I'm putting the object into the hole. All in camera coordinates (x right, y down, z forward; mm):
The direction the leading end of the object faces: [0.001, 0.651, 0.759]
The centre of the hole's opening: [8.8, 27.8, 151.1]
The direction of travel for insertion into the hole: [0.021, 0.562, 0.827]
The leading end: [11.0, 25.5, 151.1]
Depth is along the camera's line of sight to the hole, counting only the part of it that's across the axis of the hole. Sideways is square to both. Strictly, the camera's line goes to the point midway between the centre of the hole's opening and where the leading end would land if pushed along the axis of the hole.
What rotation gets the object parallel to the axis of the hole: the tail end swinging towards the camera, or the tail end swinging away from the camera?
towards

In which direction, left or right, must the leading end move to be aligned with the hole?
left

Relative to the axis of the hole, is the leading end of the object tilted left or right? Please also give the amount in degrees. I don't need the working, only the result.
0°

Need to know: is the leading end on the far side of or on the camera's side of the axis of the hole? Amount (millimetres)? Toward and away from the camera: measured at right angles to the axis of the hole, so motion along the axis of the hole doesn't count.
far side, 2.1 mm
